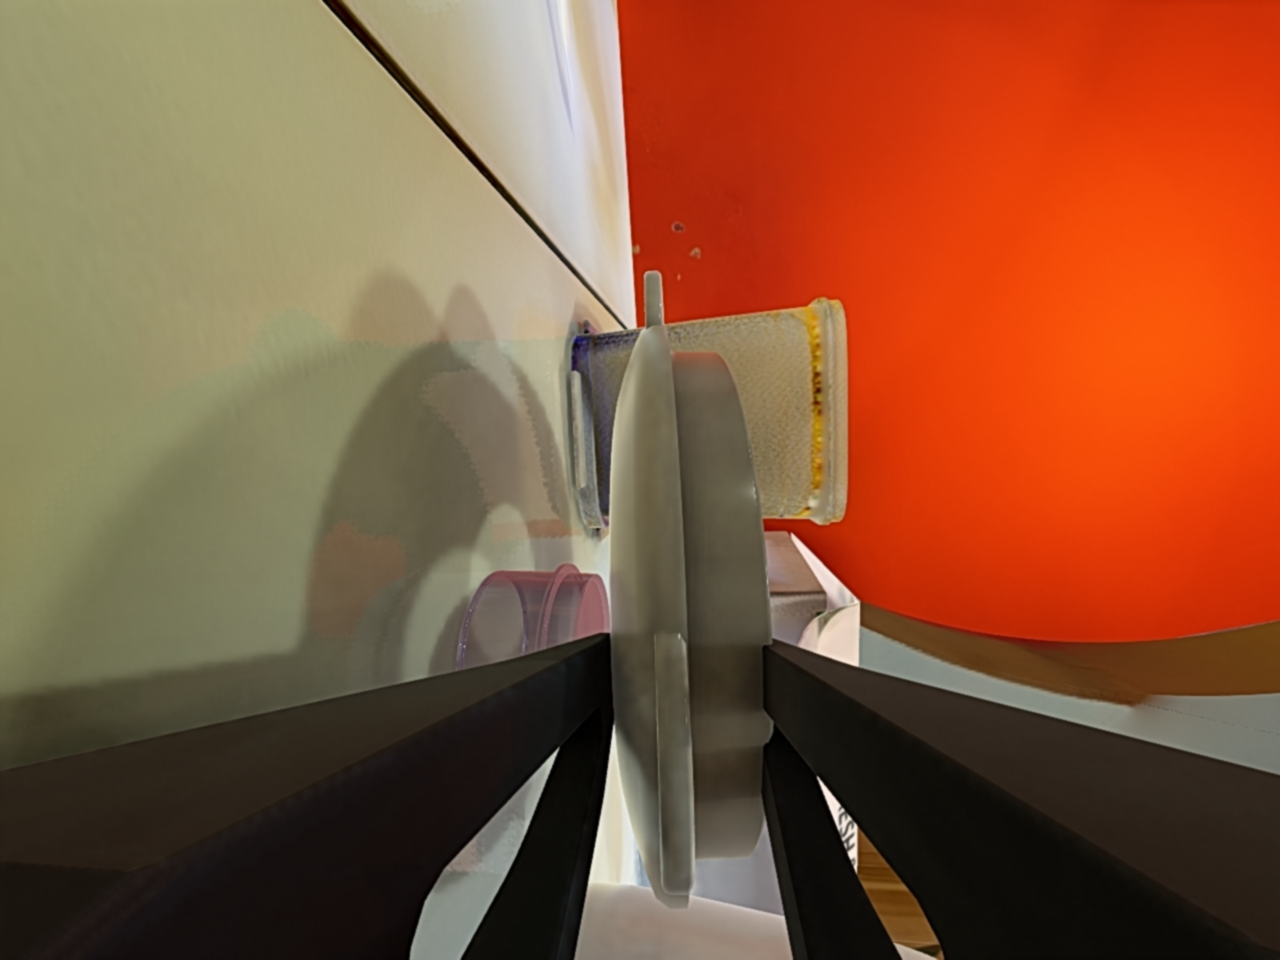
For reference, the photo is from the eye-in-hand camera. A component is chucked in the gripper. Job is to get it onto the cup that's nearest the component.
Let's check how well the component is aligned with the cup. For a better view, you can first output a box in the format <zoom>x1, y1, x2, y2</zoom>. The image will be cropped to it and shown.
<zoom>310, 280, 910, 880</zoom>
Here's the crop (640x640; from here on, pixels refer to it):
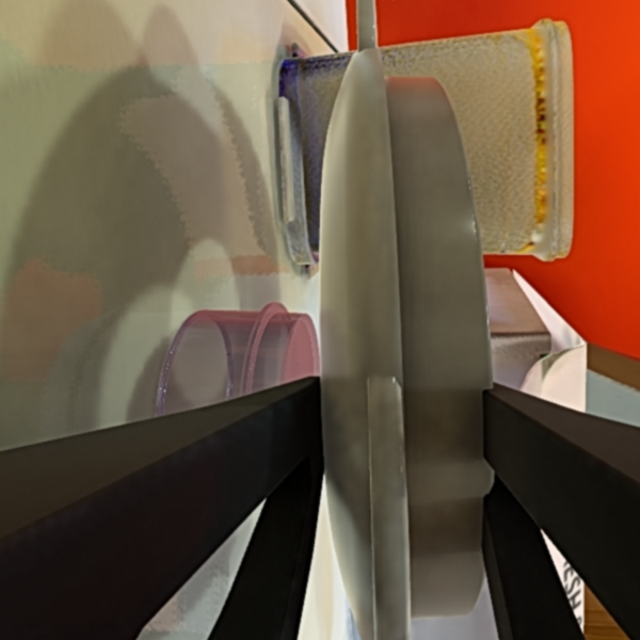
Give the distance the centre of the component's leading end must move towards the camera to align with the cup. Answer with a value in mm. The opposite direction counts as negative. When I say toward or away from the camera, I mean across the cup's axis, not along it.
1.3
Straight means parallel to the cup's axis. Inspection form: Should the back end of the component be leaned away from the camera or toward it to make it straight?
The back end should be leaned 6.7° toward the camera.
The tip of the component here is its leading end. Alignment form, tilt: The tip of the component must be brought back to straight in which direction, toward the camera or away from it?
The tip must be brought back 6.7° away from the camera.
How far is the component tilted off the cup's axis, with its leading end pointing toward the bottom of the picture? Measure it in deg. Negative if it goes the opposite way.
1.0
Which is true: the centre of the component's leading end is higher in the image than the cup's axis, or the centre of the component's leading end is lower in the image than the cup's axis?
higher
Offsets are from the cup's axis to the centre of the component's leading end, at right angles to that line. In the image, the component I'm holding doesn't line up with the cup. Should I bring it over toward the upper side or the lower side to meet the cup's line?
lower
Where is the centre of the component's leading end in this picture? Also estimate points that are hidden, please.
(335, 318)
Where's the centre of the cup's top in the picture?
(304, 391)
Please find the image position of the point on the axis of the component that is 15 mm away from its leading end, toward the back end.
(390, 317)
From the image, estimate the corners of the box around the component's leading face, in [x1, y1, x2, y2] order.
[315, 115, 344, 566]
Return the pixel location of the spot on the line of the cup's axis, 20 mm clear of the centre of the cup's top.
(381, 392)
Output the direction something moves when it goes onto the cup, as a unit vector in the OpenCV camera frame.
[-0.99, 0.04, 0.14]
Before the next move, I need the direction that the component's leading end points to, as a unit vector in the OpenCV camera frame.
[-1.00, 0.03, 0.02]
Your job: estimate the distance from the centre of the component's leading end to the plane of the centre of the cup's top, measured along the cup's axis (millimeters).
7.8
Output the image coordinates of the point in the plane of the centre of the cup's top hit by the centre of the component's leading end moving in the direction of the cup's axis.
(307, 318)
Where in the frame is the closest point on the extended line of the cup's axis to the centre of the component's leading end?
(334, 392)
